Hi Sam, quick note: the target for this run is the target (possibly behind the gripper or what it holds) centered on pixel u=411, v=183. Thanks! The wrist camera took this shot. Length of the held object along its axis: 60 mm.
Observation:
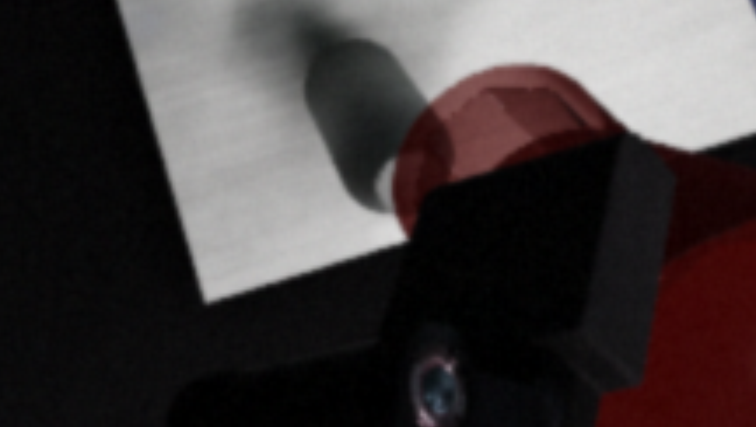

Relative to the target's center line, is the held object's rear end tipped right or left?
right
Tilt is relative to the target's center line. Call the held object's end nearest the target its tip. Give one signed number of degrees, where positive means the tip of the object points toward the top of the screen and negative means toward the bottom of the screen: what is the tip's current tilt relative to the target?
7
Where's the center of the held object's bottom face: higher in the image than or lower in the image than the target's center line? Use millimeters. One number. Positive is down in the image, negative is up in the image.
-1.2
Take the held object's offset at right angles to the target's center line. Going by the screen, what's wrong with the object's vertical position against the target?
It's high
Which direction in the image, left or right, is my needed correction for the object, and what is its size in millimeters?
Left, 10.2 mm
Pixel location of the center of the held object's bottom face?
(502, 169)
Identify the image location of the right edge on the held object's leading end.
(607, 150)
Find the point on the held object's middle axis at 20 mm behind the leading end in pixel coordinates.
(572, 252)
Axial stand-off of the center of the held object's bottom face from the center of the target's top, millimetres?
2.5 mm
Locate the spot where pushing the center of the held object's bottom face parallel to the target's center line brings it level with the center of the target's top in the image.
(497, 162)
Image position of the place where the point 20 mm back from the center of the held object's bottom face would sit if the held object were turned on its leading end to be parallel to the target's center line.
(553, 235)
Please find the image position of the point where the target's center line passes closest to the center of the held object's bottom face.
(416, 191)
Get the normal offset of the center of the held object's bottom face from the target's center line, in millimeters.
10.3
